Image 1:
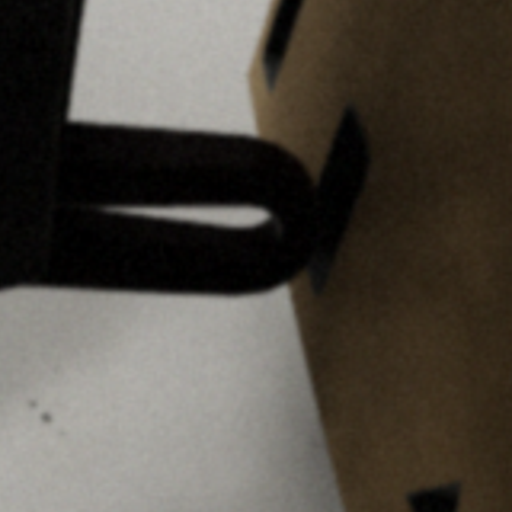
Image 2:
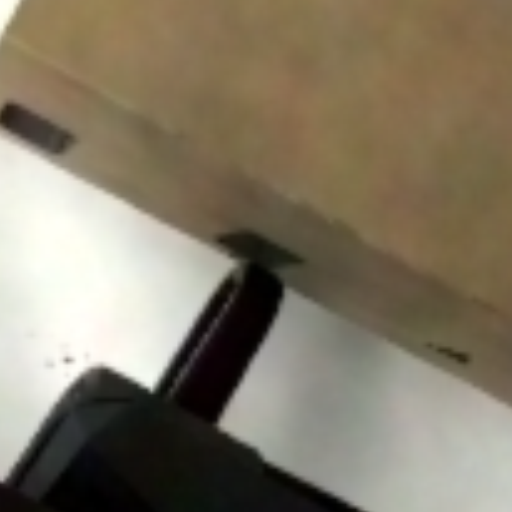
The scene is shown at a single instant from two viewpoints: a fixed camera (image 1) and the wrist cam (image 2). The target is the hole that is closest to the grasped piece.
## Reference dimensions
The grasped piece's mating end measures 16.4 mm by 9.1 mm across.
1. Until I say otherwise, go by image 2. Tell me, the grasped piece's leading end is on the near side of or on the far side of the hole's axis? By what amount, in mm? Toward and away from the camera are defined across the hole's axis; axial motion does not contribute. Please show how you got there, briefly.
Image 2: leading end at [265, 267], hole at [258, 250]
Image 1: leading end at [318, 221], hole at [332, 200]
Let g be the gap along the axis, d the offset away from image 2's camera, and s the offset to the right in image 2
s ≈ 2.4 mm
In image 2 it looks 2.2 mm out along the axis: 0.98 g + 0.21 d = 2.2
In image 1 it looks 2.4 mm across the axis (down is positive): 0.94 d + 0.33 s = 2.4
Solving: g = 1.9 mm, d = 1.7 mm
Final answer: 1.7 mm to the far side
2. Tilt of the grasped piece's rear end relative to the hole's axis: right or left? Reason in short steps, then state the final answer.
Leading end at [265, 267]
20 mm back along its center line: [203, 372]
If it were straight, that would be at [215, 378]
The difference has a component of 13.2 px left
At about 6.11 px/mm, that's 13.2 / 6.11 = 2.2 mm
Its rear end leans asin(2.2 / 20) = 6° that way, so its leading end points right
Final answer: left
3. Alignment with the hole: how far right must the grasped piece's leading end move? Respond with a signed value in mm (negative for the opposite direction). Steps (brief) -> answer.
Leading end at [265, 267], hole at [258, 250]
Gap along the axis ≈ 1.9 mm
Pushed straight in, it lands at [270, 258]
Its miss has a component of 14.1 px right
Scale that way ≈ 5.97 px/mm
Offset = 14.1 / 5.97 = 2.4 mm
Final answer: -2.4
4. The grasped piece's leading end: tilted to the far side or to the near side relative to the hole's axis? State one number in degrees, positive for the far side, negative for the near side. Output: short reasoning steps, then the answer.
If it were straight, the grasped piece would be seen about 78° from end-on
It's seen about 85° from end-on
Its rear end leans 85 - 78 = 7° to the far side, so its leading end points to the near side
Final answer: -7
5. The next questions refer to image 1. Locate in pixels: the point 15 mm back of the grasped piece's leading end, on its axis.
[177, 213]
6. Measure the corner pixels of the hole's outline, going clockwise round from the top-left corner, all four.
[349, 100], [370, 163], [317, 299], [301, 231]
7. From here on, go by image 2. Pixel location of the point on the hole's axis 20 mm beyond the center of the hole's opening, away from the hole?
[207, 360]
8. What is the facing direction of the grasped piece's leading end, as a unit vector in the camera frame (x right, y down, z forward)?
[0.50, -0.85, 0.16]
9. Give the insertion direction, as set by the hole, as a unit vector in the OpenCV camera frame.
[0.40, -0.88, 0.27]
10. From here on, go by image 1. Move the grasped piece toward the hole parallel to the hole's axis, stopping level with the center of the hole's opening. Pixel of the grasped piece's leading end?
[334, 223]
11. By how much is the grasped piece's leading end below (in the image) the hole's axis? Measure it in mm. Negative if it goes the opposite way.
+2.4
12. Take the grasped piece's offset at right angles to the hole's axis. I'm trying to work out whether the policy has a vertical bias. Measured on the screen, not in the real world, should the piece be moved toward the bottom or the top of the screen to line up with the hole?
Top
